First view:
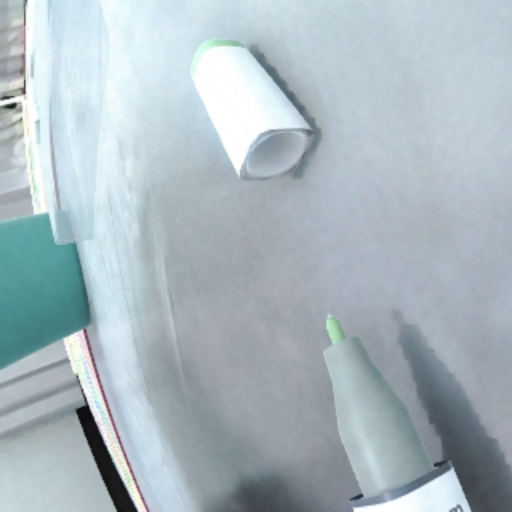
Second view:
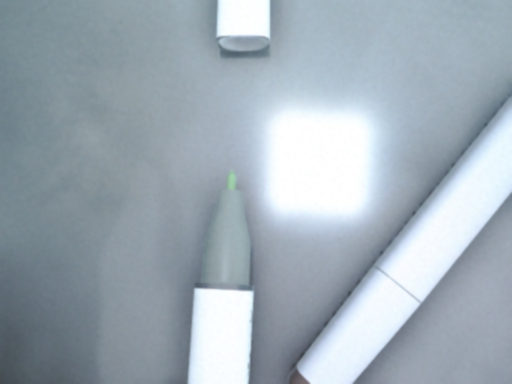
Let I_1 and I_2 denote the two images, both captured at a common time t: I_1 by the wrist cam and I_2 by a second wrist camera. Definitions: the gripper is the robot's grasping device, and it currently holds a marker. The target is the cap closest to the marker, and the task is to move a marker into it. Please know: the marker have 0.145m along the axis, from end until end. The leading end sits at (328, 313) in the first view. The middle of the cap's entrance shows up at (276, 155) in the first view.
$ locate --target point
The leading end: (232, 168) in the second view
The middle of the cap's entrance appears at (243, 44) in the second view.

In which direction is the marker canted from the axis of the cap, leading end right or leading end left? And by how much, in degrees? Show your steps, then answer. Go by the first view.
Leading end at (328, 313)
30 mm back along its center line: (399, 483)
If it were straight, that would be at (418, 472)
The difference has a component of 20.7 px left
At about 6.27 px/mm, that's 20.7 / 6.27 = 3.3 mm
Its rear end leans asin(3.3 / 30) = 6° that way, so its leading end points right
So: Right, 6 degrees
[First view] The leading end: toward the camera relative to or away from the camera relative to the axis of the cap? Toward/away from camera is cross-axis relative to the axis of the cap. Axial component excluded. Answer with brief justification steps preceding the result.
The first view: leading end at (328, 313), cap at (276, 155)
The second view: leading end at (232, 168), cap at (243, 44)
Let g be the gap along the axis, d the offset away from the first view's camera, and s the offset to the right in the first view
s ≈ -6.3 mm
In the first view it looks 26.3 mm out along the axis: 0.8 g + 0.59 d + 0.03 s = 26.3
In the second view it looks -2.5 mm across the axis (right is positive): -0.72 d + 0.69 s = -2.5
Solving: g = 35.0 mm, d = -2.6 mm
So: Toward
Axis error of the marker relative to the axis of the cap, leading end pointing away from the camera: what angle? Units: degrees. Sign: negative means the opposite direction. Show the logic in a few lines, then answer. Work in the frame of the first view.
If it were straight, the marker would be seen about 75° from end-on
It's seen about 73° from end-on
Its rear end leans 75 - 73 = 2° toward the camera, so its leading end points away from the camera
So: 2
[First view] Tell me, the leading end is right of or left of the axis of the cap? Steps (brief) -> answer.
Leading end at (328, 313), cap at (276, 155)
Gap along the axis ≈ 34.7 mm
Pushed straight in, it lands at (245, 165)
Its miss has a component of 32.1 px left
Scale that way ≈ 5.11 px/mm
Offset = 32.1 / 5.11 = 6.3 mm
So: Left
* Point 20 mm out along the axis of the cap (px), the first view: (322, 230)
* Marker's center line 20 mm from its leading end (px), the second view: (227, 246)
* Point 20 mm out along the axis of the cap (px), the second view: (242, 116)
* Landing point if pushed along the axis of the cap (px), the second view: (234, 36)
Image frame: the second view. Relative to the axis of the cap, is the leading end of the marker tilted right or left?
Right
